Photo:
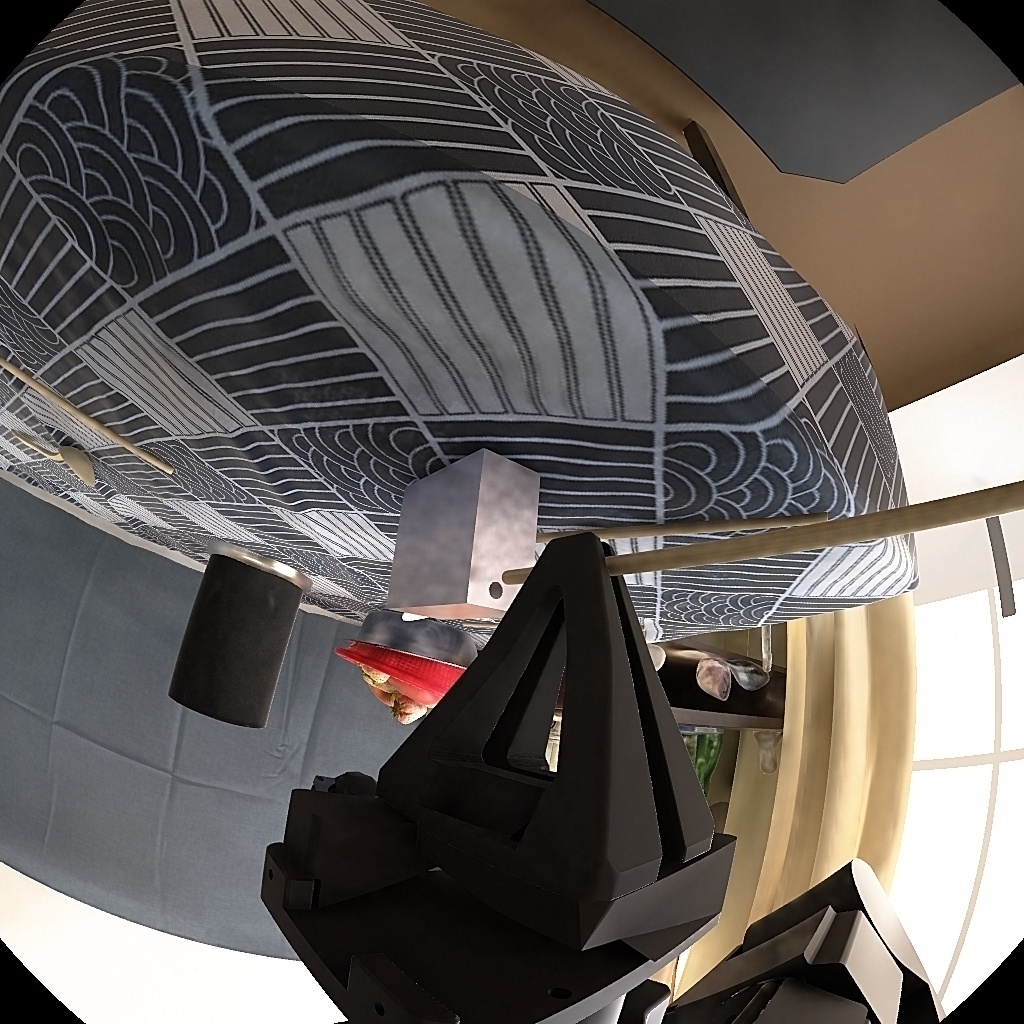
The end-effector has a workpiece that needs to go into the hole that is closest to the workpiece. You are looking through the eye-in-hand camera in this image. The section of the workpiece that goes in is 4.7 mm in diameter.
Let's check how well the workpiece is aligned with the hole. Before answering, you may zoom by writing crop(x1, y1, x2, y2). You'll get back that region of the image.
crop(460, 520, 560, 620)
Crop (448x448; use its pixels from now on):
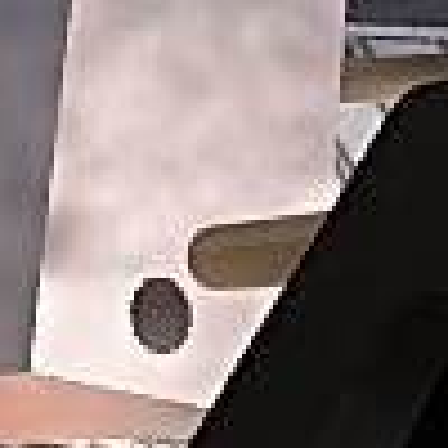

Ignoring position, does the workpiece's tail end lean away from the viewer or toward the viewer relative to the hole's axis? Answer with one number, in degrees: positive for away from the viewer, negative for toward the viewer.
1.0

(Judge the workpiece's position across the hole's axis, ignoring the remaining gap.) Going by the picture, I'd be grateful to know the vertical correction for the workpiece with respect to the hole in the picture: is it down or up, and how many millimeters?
Down, 3.4 mm

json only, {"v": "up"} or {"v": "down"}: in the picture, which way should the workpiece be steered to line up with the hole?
{"v": "down"}

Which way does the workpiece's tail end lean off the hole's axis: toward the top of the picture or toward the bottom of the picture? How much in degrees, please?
Down, 1.7°
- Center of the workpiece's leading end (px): (205, 259)
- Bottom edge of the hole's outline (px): (166, 355)
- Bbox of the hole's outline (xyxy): [130, 276, 191, 354]
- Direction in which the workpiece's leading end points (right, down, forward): [-0.68, 0.17, 0.72]
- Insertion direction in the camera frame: [-0.66, 0.20, 0.72]
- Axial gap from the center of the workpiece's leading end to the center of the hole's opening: 0.0077 m
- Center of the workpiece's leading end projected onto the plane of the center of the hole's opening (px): (132, 269)
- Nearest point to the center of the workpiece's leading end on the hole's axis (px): (234, 306)
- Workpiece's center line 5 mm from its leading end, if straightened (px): (256, 251)
